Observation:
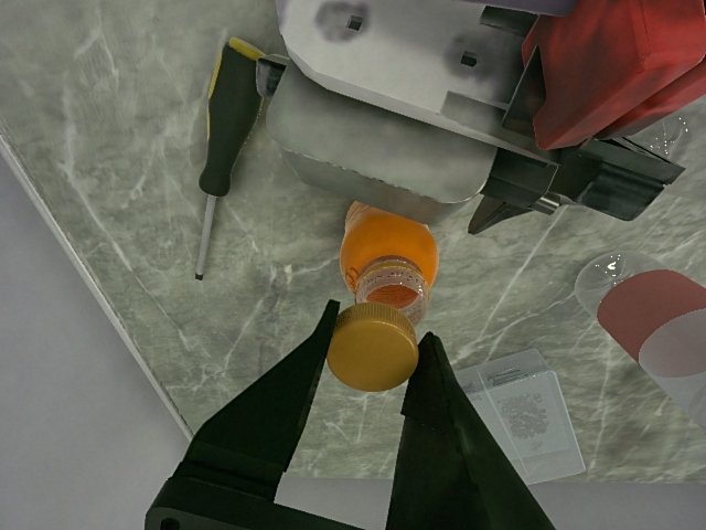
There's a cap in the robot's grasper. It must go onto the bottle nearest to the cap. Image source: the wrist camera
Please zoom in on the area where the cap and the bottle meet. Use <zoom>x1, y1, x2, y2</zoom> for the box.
<zoom>320, 230, 490, 400</zoom>
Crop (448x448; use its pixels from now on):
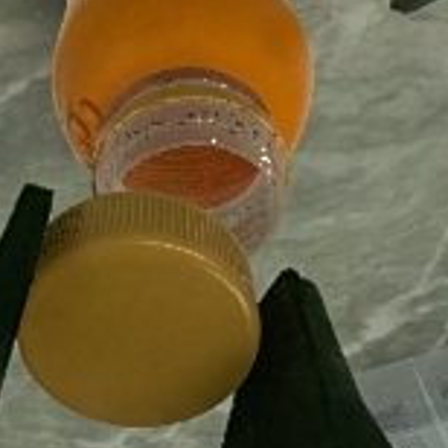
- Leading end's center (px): (136, 289)
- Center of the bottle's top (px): (193, 212)
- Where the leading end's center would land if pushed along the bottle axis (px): (136, 222)
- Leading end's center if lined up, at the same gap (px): (199, 279)
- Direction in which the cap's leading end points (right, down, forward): [0.07, -0.40, 0.91]
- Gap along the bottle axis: 18.2 mm
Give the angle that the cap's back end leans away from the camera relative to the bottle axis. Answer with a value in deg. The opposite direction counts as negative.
-7
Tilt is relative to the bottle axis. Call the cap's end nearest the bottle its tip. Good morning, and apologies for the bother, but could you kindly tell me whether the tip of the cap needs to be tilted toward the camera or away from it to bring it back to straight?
Toward
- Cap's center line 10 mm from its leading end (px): (136, 328)
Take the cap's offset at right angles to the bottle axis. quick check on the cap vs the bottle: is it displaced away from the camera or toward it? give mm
away from the camera, 2.0 mm
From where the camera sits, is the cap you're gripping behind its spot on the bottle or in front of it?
Behind
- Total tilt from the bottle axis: 7°
